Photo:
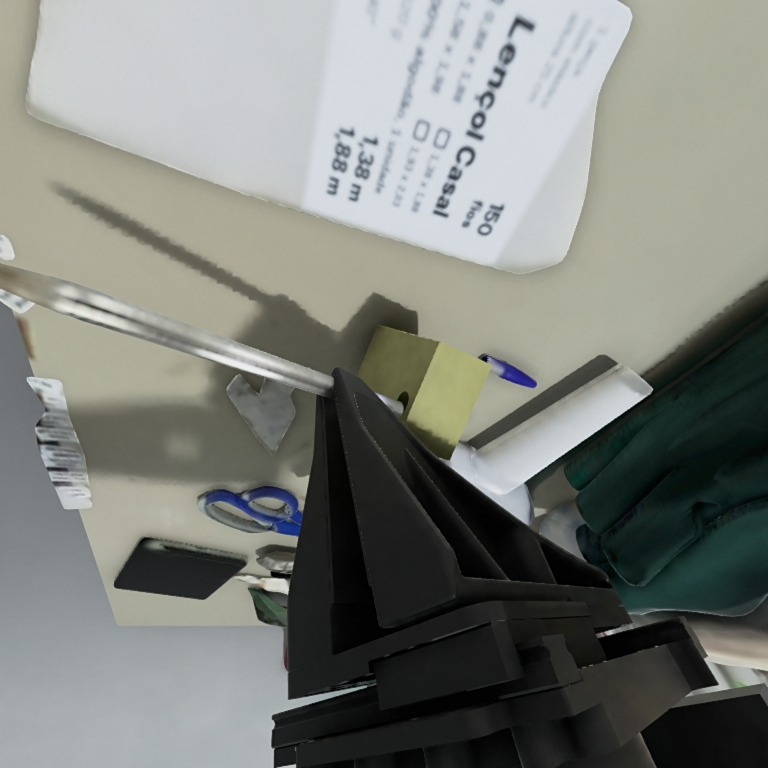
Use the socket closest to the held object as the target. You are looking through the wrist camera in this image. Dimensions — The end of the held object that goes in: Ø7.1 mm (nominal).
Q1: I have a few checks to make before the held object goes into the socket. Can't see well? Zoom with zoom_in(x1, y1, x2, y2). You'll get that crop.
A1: zoom_in(360, 360, 460, 460)
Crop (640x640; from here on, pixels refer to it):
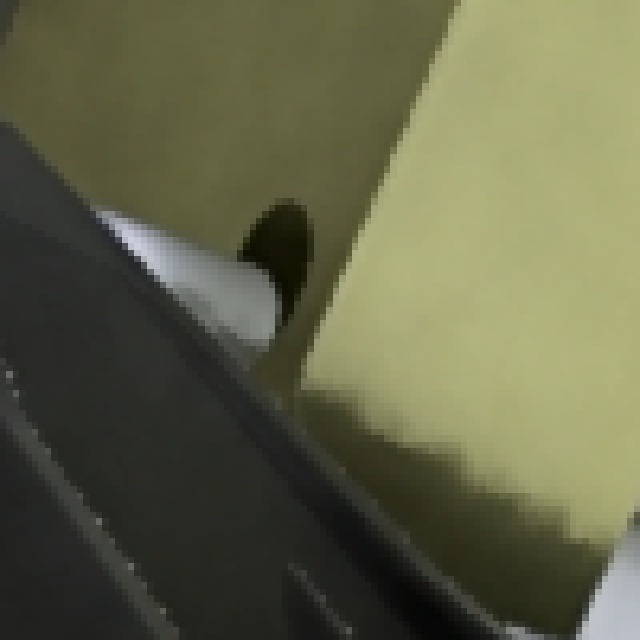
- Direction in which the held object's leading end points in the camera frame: [0.67, 0.26, 0.70]
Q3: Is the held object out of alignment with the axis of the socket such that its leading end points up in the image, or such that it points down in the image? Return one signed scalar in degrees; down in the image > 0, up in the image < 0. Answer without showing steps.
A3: 0
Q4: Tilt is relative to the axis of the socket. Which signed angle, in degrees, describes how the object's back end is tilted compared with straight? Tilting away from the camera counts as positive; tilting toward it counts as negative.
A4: -20°
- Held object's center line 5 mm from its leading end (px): (183, 300)
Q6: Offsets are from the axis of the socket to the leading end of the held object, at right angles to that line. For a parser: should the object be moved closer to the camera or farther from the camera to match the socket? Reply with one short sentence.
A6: It should be moved farther from the camera.
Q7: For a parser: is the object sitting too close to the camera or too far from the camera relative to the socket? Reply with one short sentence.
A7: It is too close to the camera.
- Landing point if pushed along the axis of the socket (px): (270, 329)
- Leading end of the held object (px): (235, 317)
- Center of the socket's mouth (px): (267, 275)
